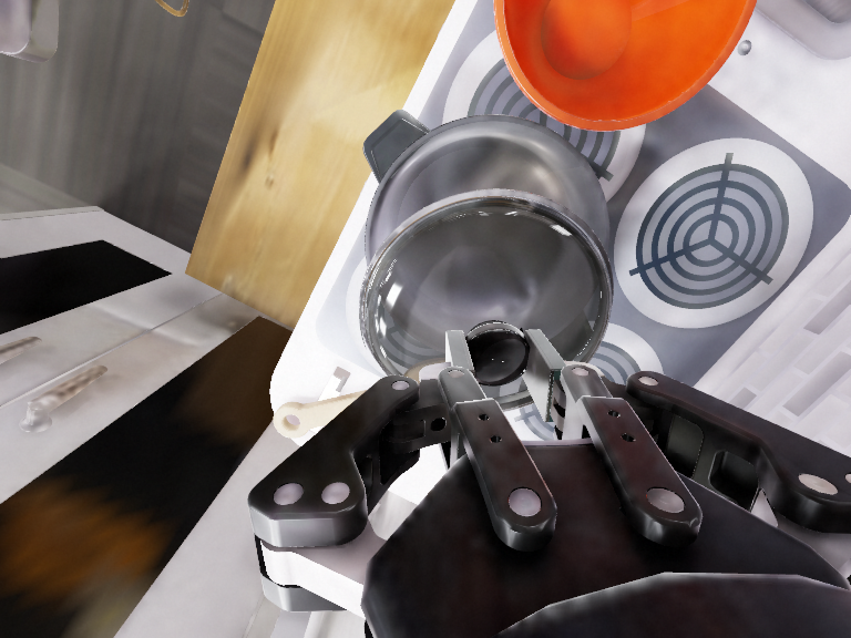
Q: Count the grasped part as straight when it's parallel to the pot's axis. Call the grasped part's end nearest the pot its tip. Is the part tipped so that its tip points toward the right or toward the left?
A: Its tip points toward the left.
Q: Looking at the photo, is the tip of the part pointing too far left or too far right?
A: It's pointing too far left.
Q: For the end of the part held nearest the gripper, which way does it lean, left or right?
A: right
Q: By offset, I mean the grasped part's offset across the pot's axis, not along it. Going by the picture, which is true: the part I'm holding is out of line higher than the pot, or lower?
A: lower
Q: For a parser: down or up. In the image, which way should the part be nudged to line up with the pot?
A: up
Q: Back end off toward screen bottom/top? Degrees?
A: Toward screen bottom, 13°
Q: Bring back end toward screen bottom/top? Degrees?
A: Toward screen top, 13°
